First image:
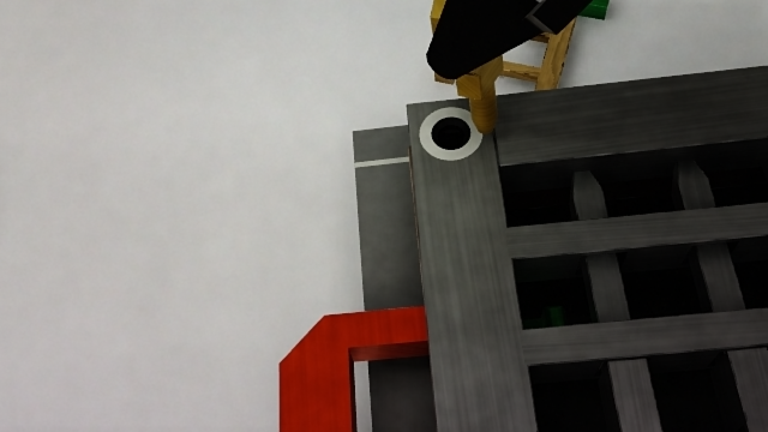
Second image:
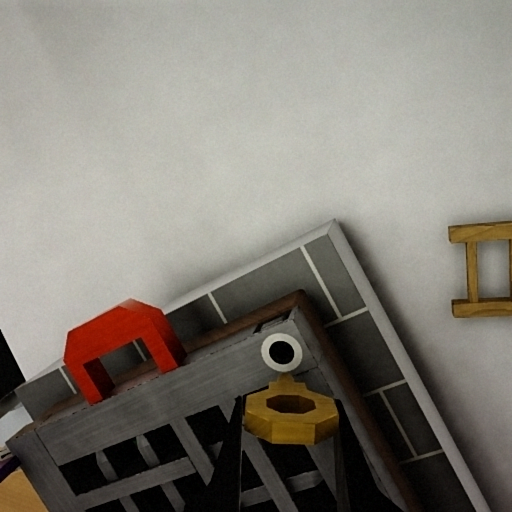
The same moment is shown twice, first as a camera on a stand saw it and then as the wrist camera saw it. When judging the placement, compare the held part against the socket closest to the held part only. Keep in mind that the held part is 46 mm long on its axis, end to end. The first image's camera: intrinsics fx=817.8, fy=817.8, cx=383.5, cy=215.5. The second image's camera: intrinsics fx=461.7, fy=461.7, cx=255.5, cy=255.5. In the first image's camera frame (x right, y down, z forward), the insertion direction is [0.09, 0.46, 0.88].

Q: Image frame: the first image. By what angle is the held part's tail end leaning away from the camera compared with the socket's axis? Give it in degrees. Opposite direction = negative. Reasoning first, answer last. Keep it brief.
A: Leading end at x=485, y=129
10 mm back along its center line: x=482, y=95
If it were straight, that would be at x=486, y=104
The difference has a component of 10.4 px further from the camera
At about 3.69 px/mm, that's 10.4 / 3.69 = 2.8 mm
Its tail end leans asin(2.8 / 10) = 16° that way, so its leading end points nearer to the camera
So: 16
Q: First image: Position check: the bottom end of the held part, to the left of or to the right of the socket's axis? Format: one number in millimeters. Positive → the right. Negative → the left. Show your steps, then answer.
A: Leading end at x=485, y=129, socket at x=451, y=133
Gap along the axis ≈ 3.4 mm
Pushed straight in, it lands at x=485, y=137
Its miss has a component of 34.4 px to the right
Scale that way ≈ 4.25 px/mm
Offset = 34.4 / 4.25 = 8.1 mm
So: 8.1
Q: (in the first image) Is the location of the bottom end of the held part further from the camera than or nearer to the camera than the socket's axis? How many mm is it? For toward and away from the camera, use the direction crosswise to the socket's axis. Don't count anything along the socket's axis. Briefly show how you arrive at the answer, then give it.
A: The first image: leading end at x=485, y=129, socket at x=451, y=133
The second image: leading end at x=284, y=377, socket at x=281, y=352
Let g be the gap along the axis, d the offset away from the first image's camera, and s the offset to the right in the first image
s ≈ 8.1 mm
In the first image it looks 0.5 mm out along the axis: 0.55 g + 0.84 d - 0.03 s = 0.5
In the second image it looks 7.5 mm out along the axis: 0.47 g - 0.61 d + 0.64 s = 7.5
Solving: g = 3.3 mm, d = -1.3 mm
So: Nearer, 1.3 mm
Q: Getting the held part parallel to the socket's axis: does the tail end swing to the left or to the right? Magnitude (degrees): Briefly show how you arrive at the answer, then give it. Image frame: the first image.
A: Leading end at x=485, y=129
10 mm back along its center line: x=482, y=95
If it were straight, that would be at x=486, y=104
The difference has a component of 4.0 px to the left
At about 4.53 px/mm, that's 4.0 / 4.53 = 0.9 mm
Its tail end leans asin(0.9 / 10) = 5° that way, so its leading end points to the right
So: Right, 5°
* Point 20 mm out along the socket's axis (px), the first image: x=449, y=82
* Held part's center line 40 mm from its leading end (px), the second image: x=292, y=424
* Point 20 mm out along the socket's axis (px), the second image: x=269, y=379
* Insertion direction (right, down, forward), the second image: [0.24, -0.24, 0.94]
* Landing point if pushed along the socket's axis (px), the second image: x=286, y=373
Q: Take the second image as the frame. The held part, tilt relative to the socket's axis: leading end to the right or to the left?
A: Left
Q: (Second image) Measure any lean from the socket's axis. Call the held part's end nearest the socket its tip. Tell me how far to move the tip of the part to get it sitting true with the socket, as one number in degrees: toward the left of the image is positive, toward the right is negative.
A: -9°
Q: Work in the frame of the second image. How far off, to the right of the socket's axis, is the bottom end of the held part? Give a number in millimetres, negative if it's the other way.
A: 4.5
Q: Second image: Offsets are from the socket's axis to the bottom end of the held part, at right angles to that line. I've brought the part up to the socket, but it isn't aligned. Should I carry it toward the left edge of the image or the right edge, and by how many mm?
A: The left edge, 4.5 mm
